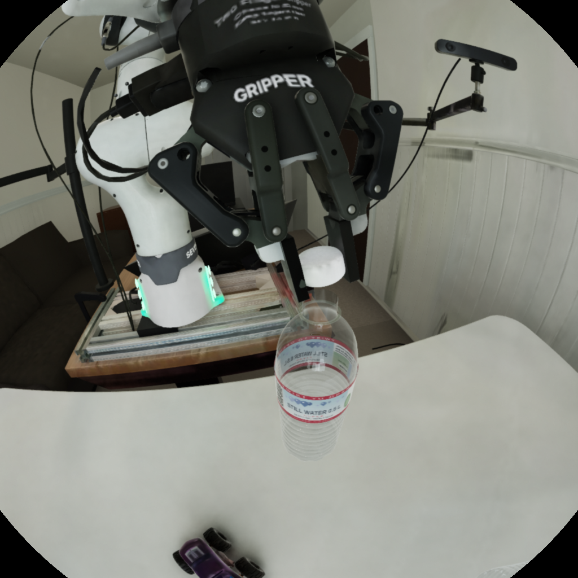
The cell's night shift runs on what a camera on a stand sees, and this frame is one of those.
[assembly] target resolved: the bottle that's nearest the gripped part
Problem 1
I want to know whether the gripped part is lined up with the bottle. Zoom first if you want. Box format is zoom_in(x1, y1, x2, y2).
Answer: zoom_in(260, 240, 360, 340)
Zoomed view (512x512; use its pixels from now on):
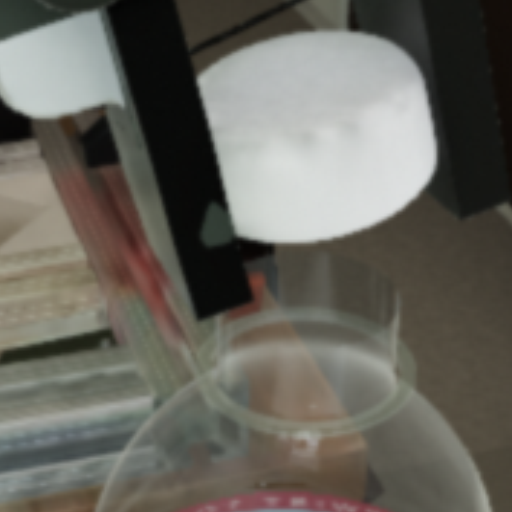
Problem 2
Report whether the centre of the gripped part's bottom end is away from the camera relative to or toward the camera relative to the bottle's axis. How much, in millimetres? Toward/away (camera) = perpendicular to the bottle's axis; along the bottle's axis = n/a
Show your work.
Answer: Leading end at [314, 171], bottle at [308, 296]
Gap along the axis ≈ 17.1 mm
Pushed straight on, it lands at [310, 298]
Its miss has a component of 1.7 px toward the camera
Scale that way ≈ 4.33 px/mm
Offset = 1.7 / 4.33 = 0.4 mm
=> Toward, 0.4 mm
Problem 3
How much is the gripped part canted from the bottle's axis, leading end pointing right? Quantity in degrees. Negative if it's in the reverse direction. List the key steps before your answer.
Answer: Leading end at [314, 171]
10 mm back along its center line: [299, 96]
If it were straight, that would be at [316, 90]
The difference has a component of 17.2 px left
At about 9.01 px/mm, that's 17.2 / 9.01 = 1.9 mm
Its top leans asin(1.9 / 10) = 11° that way, so its leading end points right
=> +11
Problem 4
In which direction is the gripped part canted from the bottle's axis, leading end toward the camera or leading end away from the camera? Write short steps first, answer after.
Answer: If it were straight, the gripped part would be seen about 64° from end-on
It's seen about 58° from end-on
Its top leans 64 - 58 = 6° toward the camera, so its leading end points away from the camera
=> Away
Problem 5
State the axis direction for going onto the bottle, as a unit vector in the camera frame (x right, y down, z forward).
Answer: [0.03, 0.87, 0.49]
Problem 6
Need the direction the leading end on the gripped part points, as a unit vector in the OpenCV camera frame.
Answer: [0.24, 0.80, 0.55]
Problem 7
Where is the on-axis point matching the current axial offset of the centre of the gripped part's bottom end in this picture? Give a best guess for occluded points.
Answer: [312, 169]
